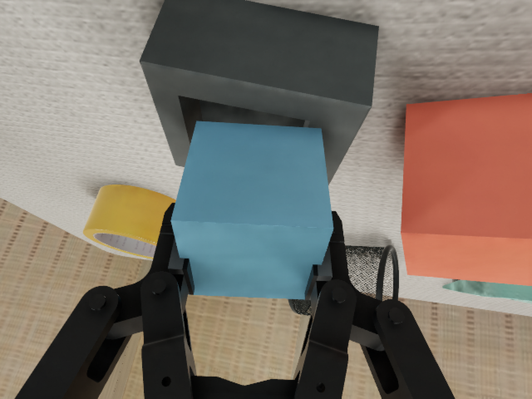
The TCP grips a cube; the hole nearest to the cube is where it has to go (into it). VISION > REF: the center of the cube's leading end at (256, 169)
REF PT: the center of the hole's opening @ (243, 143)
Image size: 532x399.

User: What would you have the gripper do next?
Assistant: Tilt the cube's back end 6° left and 19° to the far side, pivoting on its leading end. Roll it 3° clockwise, as seen from its back end. Move the cube 8.6 mm left and 1.5 mm to the far side. Then slide it straight in.
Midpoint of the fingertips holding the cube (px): (254, 214)
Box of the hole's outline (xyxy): [177, 95, 310, 179]
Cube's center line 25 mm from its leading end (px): (254, 212)
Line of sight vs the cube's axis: 45°
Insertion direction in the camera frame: [0.18, -0.90, 0.38]
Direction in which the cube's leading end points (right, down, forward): [0.02, -0.76, 0.65]
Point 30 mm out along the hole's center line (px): (228, 202)
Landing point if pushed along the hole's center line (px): (261, 146)
